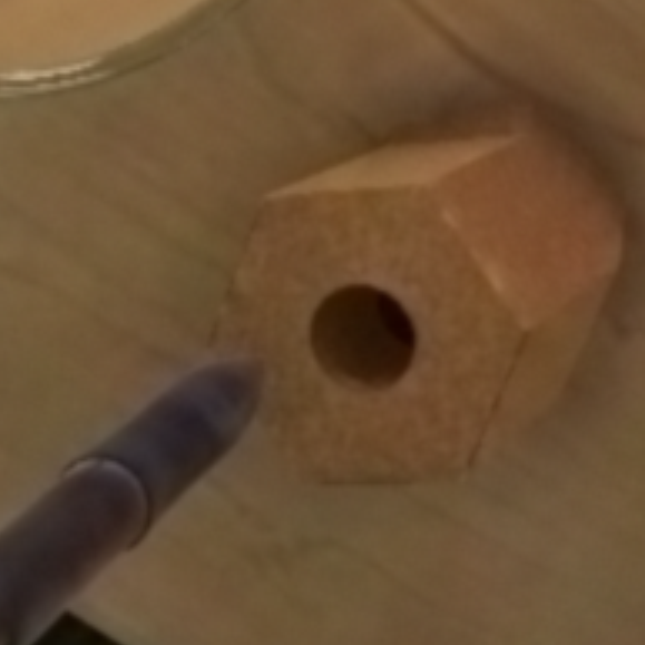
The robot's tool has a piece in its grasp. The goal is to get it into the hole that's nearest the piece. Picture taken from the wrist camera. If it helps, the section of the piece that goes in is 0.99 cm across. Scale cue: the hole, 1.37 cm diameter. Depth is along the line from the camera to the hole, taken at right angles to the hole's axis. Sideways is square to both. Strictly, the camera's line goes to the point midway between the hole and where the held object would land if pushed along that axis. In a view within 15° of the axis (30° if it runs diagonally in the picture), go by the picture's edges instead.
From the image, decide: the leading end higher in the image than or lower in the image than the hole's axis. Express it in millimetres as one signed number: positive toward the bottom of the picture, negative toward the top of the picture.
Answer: -4

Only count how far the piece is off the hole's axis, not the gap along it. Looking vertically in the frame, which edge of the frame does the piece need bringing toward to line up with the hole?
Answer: The bottom edge

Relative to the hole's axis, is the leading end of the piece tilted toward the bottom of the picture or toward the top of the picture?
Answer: up

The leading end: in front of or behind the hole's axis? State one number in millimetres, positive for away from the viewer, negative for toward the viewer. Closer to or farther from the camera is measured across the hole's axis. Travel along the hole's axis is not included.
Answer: 5

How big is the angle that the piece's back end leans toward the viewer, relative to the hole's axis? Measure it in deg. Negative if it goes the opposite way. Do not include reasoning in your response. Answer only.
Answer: 5

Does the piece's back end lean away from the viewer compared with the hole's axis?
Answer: no

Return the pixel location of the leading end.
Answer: (259,363)

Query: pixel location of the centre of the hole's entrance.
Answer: (361,339)

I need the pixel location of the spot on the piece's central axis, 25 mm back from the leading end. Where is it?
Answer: (189,425)

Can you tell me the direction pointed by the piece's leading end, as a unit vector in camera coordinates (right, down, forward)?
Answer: [0.28, -0.23, 0.93]

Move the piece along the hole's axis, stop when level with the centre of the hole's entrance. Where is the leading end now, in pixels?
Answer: (311,332)

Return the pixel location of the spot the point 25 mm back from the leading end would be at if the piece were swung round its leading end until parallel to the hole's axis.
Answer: (162,419)
